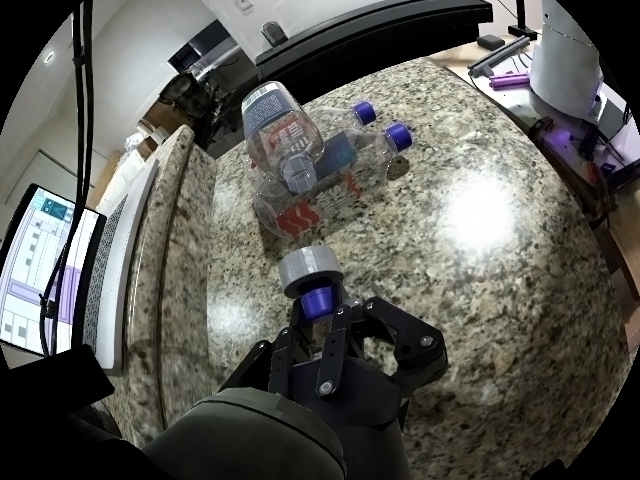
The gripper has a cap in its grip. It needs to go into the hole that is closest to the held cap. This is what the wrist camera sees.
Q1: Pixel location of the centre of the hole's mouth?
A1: [314, 286]
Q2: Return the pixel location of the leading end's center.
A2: [318, 295]
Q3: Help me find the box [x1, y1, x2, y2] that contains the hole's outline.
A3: [295, 276, 333, 295]
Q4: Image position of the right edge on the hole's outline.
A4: [333, 280]
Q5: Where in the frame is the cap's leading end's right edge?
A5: [335, 289]
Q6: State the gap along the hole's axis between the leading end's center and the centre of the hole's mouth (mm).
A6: 7.1
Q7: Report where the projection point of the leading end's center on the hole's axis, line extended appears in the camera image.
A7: [317, 294]
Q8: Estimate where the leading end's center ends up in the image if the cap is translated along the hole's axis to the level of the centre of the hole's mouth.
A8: [315, 287]
